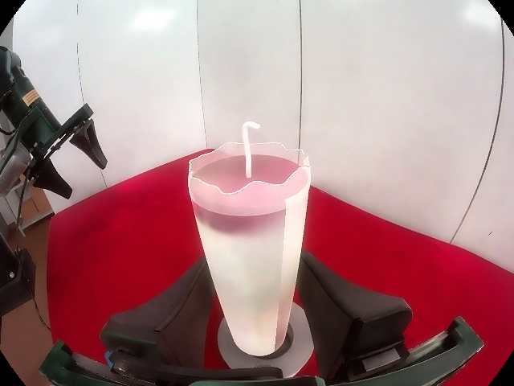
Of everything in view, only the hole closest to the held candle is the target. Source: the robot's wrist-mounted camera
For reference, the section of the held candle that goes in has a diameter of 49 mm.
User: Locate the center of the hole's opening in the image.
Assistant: [266, 335]
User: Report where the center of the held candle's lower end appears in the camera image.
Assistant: [258, 332]
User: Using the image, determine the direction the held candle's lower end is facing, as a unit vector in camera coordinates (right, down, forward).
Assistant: [0.03, 0.87, 0.50]
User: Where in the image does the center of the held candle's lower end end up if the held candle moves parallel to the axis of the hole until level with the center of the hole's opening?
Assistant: [258, 332]
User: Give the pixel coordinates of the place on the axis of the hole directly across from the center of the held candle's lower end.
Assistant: [266, 334]
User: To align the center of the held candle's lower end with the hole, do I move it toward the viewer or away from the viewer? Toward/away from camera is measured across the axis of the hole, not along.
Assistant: Toward
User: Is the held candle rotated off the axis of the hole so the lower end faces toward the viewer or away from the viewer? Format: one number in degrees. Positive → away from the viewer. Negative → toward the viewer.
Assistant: -2
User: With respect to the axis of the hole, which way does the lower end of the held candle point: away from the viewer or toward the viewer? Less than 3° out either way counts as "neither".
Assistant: neither
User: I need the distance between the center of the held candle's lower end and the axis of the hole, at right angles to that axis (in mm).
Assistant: 7.3
